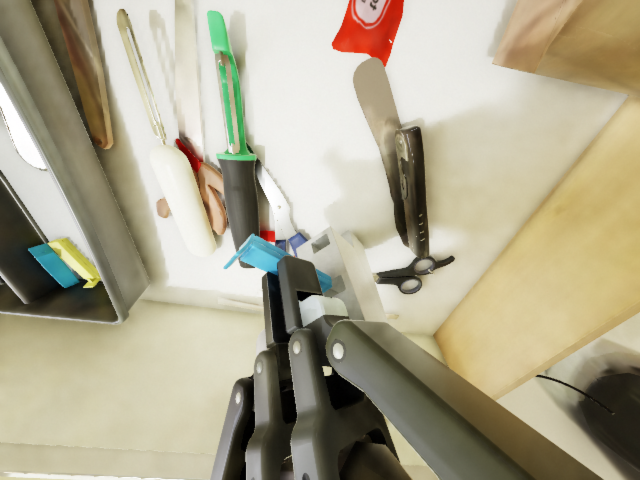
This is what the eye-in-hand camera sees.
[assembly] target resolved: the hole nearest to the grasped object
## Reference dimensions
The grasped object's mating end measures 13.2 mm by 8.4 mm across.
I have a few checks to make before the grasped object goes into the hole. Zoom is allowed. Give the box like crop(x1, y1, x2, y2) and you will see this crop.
crop(260, 210, 370, 320)
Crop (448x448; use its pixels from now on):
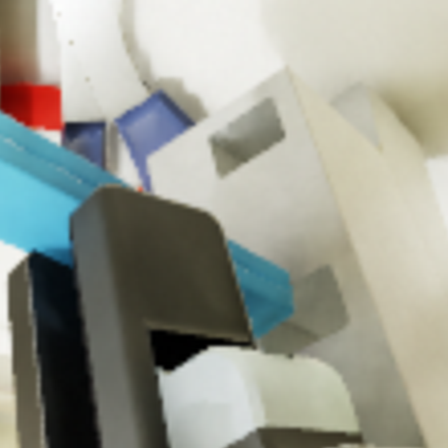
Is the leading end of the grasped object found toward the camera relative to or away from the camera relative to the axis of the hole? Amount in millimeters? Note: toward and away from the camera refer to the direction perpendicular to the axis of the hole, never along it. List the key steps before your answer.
Leading end at (265, 312), hole at (299, 314)
Gap along the axis ≈ 2.3 mm
Pushed straight in, it lands at (273, 316)
Its miss has a component of 22.7 px away from the camera
Scale that way ≈ 5.18 px/mm
Offset = 22.7 / 5.18 = 4.4 mm
So: 4.4 mm away
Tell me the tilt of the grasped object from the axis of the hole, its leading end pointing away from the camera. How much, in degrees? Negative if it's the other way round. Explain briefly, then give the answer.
If it were straight, the grasped object would be seen about 37° from end-on
It's seen about 52° from end-on
Its rear end leans 52 - 37 = 15° away from the camera, so its leading end points toward the camera
So: -15
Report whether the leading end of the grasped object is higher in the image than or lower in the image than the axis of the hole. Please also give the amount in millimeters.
2.1 mm lower
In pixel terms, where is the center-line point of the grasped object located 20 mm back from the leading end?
(166, 263)
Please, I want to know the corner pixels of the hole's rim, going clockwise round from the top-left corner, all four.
(251, 306), (330, 262), (351, 323), (267, 367)
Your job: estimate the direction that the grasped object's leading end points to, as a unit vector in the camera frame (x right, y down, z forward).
[0.73, 0.48, 0.49]
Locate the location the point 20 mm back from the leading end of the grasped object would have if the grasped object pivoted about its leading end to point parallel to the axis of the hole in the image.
(187, 274)
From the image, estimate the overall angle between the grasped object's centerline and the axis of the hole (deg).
15
